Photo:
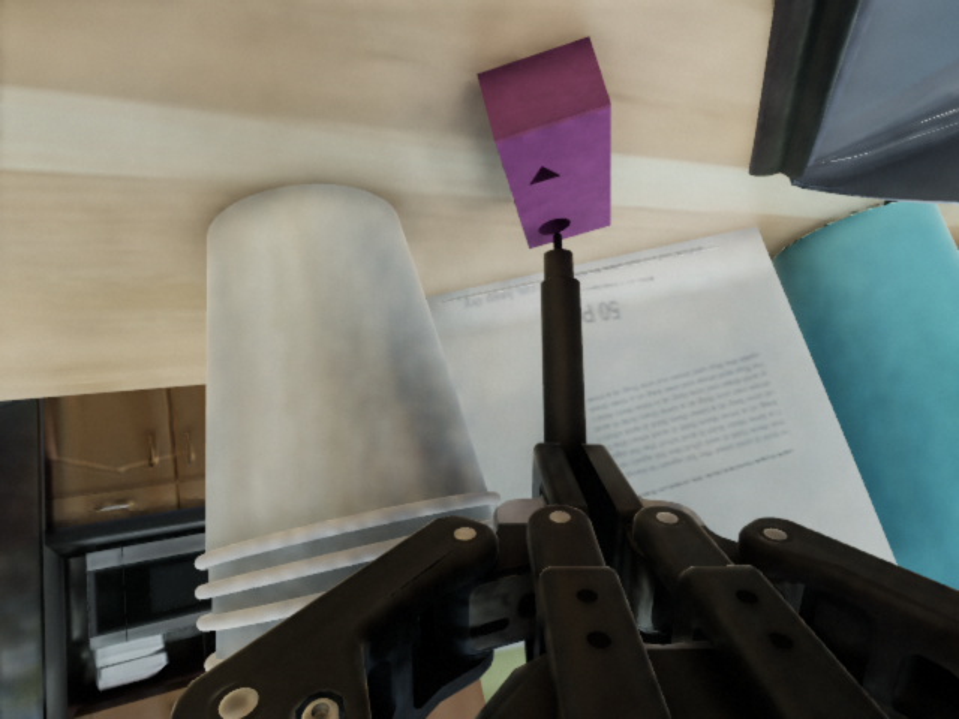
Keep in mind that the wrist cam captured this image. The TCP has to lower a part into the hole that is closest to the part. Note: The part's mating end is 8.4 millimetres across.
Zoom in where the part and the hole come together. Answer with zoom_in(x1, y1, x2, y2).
zoom_in(490, 160, 640, 310)
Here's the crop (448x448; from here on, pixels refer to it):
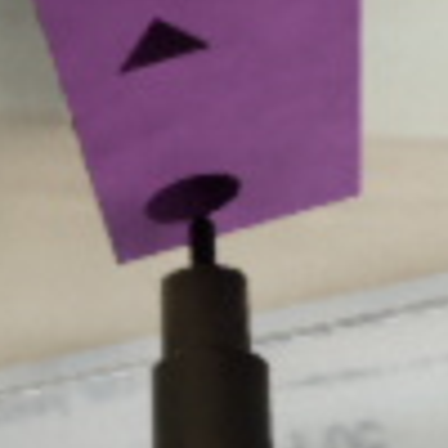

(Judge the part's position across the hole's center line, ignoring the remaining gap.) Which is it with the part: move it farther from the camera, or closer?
Move it closer to the camera, 2.0 mm.

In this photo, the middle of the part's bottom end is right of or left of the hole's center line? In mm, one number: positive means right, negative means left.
+0.4

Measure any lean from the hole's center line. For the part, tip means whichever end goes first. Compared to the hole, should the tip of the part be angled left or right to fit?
Left.

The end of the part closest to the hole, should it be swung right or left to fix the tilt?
It should be swung left.
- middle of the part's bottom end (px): [201, 216]
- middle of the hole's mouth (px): [192, 198]
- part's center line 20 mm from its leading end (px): [208, 411]
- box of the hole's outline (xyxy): [144, 173, 240, 222]
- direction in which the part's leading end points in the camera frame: [0.00, -0.97, 0.25]
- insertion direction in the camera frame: [-0.22, -0.94, 0.26]
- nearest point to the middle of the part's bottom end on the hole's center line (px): [195, 208]
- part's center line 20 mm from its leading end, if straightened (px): [254, 406]
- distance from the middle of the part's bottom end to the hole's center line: 2.1 mm
